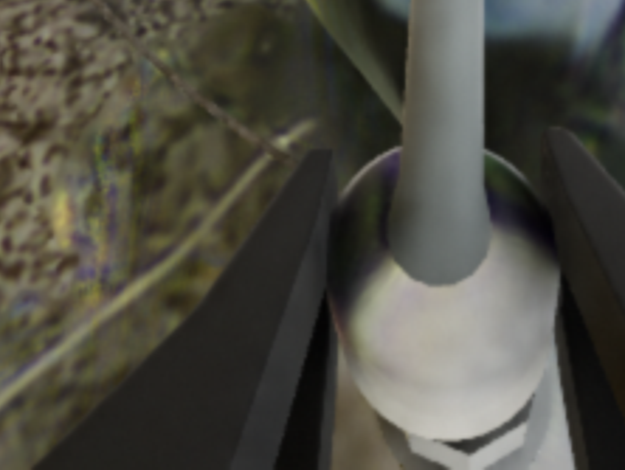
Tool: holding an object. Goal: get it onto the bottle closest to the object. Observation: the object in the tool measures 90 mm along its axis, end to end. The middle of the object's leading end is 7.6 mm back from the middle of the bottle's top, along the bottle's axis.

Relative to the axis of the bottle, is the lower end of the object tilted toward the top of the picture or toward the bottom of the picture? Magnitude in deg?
3° down
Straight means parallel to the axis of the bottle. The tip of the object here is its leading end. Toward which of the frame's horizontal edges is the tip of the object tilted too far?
Toward the bottom edge
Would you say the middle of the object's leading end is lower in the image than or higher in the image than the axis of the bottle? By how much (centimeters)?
0.25 cm higher
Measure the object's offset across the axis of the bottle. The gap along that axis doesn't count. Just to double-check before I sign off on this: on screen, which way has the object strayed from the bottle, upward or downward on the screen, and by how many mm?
Upward, 2.5 mm
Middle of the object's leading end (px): [444, 314]
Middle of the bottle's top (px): [461, 355]
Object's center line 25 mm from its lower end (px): [438, 223]
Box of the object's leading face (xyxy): [339, 208, 551, 440]
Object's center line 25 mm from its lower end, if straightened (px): [440, 239]
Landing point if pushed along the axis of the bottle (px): [445, 332]
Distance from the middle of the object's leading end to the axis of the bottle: 0.31 cm
